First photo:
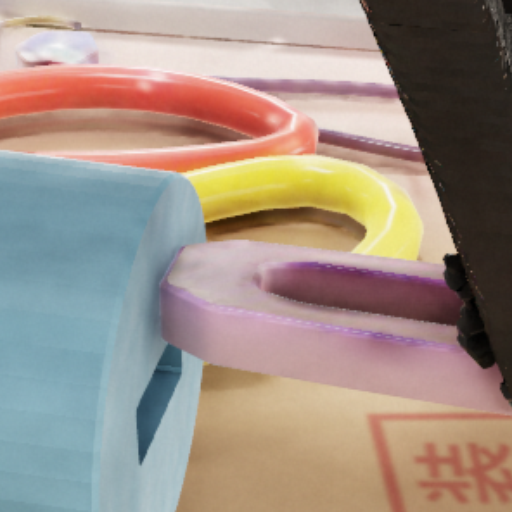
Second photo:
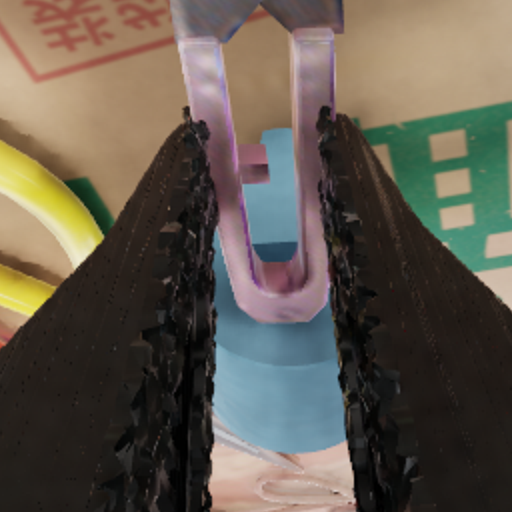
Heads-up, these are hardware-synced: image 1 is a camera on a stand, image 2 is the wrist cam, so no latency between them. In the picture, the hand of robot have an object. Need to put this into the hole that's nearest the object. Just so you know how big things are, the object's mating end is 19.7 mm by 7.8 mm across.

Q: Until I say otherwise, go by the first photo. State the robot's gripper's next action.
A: Roll the object 2.4° counterclockwise, as seen from its rear end. Move the object 10.9 mm down in the image and 4.2 mm away from the camera. Then slide it straight in.
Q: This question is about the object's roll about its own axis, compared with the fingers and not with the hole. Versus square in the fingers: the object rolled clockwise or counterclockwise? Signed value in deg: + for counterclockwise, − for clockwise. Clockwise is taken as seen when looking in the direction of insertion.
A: -2.0
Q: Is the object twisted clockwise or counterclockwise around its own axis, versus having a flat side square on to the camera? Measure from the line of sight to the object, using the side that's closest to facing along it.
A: counterclockwise
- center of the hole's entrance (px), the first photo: (160, 389)
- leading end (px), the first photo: (168, 291)
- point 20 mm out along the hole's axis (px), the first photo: (337, 413)
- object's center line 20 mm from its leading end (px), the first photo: (350, 317)
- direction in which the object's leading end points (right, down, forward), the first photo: [-0.99, -0.14, 0.02]
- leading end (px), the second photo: (281, 306)
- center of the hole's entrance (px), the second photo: (290, 258)
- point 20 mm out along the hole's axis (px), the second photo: (287, 198)
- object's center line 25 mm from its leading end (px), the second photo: (274, 229)
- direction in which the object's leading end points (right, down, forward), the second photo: [0.06, 0.73, 0.68]
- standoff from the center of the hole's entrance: 0.4 mm
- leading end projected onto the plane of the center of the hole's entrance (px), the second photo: (281, 307)
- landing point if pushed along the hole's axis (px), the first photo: (165, 291)
